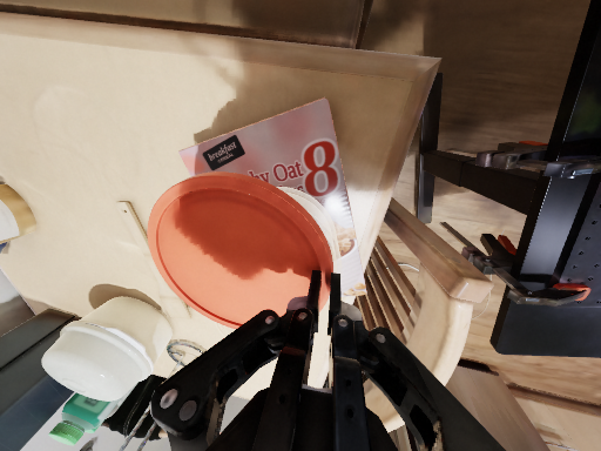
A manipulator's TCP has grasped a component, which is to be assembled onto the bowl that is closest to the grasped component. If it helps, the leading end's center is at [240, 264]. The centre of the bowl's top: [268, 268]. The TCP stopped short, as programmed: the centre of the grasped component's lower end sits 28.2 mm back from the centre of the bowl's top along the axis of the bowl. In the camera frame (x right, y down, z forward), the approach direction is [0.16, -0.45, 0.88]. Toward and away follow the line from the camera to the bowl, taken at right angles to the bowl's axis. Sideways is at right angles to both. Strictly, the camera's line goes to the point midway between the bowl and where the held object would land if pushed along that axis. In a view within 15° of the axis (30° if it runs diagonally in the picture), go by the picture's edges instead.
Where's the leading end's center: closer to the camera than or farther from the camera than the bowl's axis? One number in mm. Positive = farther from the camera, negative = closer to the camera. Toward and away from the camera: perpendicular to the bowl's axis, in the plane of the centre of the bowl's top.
-14
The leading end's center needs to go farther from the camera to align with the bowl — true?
Yes
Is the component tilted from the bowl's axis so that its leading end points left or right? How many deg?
1° right
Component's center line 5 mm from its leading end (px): [238, 268]
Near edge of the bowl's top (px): [303, 212]
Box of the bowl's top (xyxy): [201, 200, 341, 317]
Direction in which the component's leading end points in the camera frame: [0.17, -0.45, 0.88]
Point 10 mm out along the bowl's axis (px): [265, 274]
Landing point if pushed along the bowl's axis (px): [252, 247]
